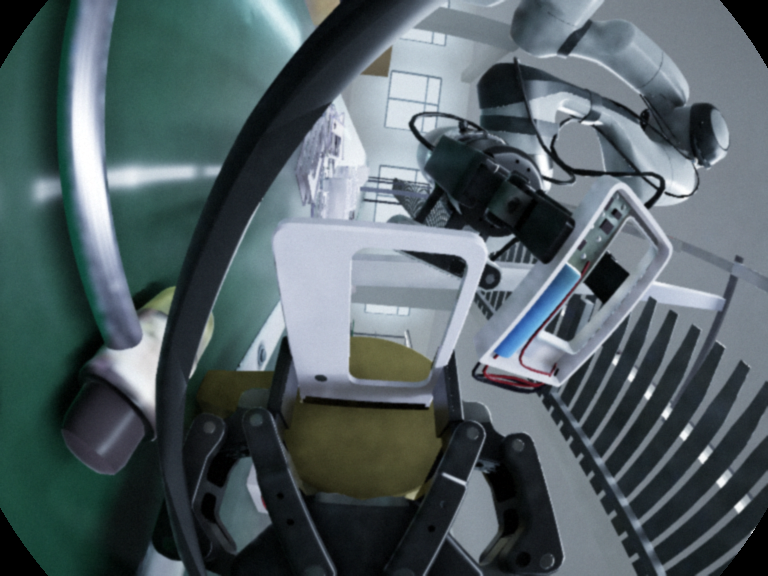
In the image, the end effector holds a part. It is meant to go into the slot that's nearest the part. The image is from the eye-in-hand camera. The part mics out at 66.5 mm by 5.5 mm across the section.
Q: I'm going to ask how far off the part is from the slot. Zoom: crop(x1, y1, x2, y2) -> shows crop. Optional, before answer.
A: crop(230, 200, 510, 480)
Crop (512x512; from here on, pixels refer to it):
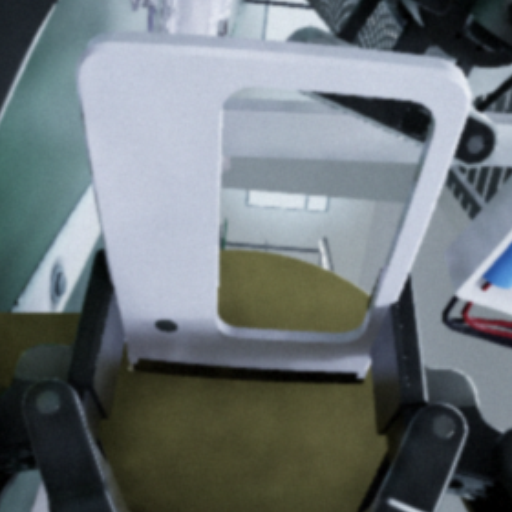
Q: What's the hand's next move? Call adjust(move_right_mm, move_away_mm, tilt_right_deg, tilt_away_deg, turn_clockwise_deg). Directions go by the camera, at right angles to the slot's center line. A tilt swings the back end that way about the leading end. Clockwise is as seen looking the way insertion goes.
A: adjust(0.1, 0.2, 1, 7, -1)
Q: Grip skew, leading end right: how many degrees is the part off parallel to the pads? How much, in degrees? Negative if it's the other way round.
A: 0
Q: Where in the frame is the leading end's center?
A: (247, 365)
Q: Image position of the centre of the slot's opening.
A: (247, 371)
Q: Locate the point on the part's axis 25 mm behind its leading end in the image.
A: (252, 317)
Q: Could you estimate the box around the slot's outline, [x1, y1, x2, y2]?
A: [128, 353, 364, 383]
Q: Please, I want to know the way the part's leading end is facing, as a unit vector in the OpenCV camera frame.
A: [-0.09, 0.77, 0.64]
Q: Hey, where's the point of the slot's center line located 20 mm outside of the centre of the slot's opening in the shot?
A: (253, 327)
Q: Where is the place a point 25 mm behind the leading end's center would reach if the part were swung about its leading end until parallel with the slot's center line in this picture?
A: (255, 307)
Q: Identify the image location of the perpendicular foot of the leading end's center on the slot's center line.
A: (248, 365)
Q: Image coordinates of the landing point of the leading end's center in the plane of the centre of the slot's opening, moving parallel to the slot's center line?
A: (246, 372)
